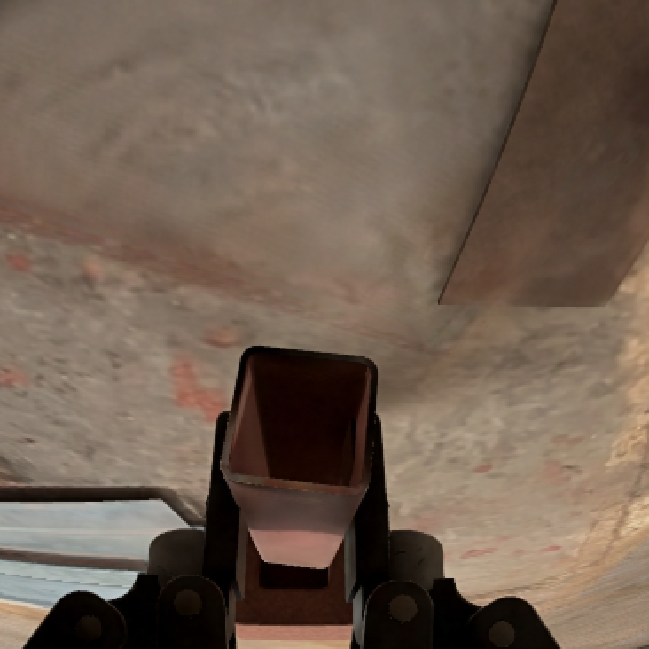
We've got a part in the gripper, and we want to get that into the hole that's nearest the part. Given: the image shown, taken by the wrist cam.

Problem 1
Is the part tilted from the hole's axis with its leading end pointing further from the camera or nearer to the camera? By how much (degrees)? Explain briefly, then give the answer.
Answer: Leading end at x=299, y=530
50 mm back along its center line: x=300, y=497
If it were straight, that would be at x=298, y=466
The difference has a component of 29.4 px nearer to the camera
At about 3.44 px/mm, that's 29.4 / 3.44 = 8.5 mm
Its rear end leans asin(8.5 / 50) = 10° that way, so its leading end points further from the camera
Answer: 10° further

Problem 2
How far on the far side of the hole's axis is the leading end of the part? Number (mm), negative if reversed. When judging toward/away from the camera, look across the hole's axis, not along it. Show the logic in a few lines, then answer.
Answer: Leading end at x=299, y=530, hole at x=293, y=552
Gap along the axis ≈ 17.7 mm
Pushed straight in, it lands at x=299, y=546
Its miss has a component of 6.0 px further from the camera
Scale that way ≈ 2.52 px/mm
Offset = 6.0 / 2.52 = 2.4 mm
Answer: 2.4

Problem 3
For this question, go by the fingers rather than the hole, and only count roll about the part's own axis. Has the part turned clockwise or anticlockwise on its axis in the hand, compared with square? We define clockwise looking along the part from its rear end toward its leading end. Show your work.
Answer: Across its leading end, its midline runs from x=264, y=526 to x=334, y=534
Square in the fingers, that would run from x=264, y=530 to x=334, y=530
So it's rolled about 6° clockwise
Answer: clockwise

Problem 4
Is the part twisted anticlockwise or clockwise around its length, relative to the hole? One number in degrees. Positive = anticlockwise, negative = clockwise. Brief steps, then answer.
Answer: Across its leading end, its midline runs from x=264, y=526 to x=334, y=534
Matched to the hole, that would run from x=264, y=530 to x=334, y=530
So it's rolled about 7° clockwise
Answer: -7

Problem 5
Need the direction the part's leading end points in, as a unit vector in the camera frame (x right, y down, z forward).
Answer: [0.04, 0.53, 0.85]
